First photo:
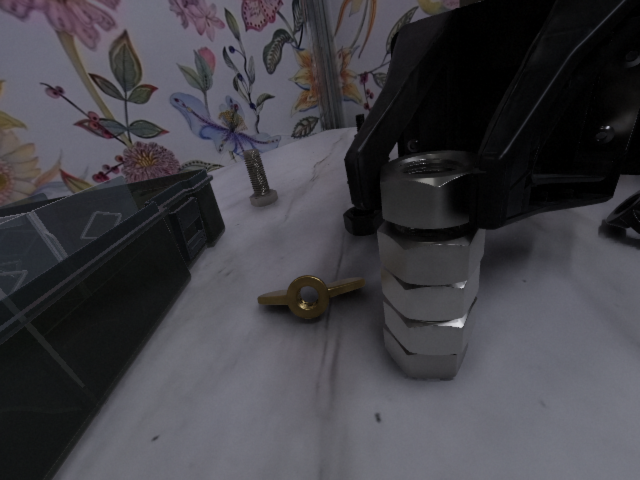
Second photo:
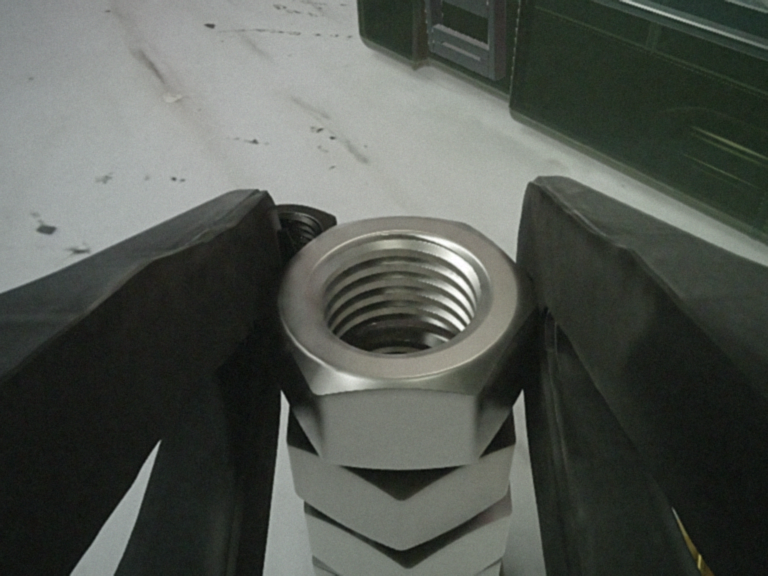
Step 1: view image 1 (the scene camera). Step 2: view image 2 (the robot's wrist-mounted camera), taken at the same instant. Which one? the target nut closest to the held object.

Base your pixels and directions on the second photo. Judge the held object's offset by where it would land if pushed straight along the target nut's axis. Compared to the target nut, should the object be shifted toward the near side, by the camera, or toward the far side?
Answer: Toward the far side, 1.6 mm.
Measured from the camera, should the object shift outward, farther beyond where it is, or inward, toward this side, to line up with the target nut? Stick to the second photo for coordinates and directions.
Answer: Outward
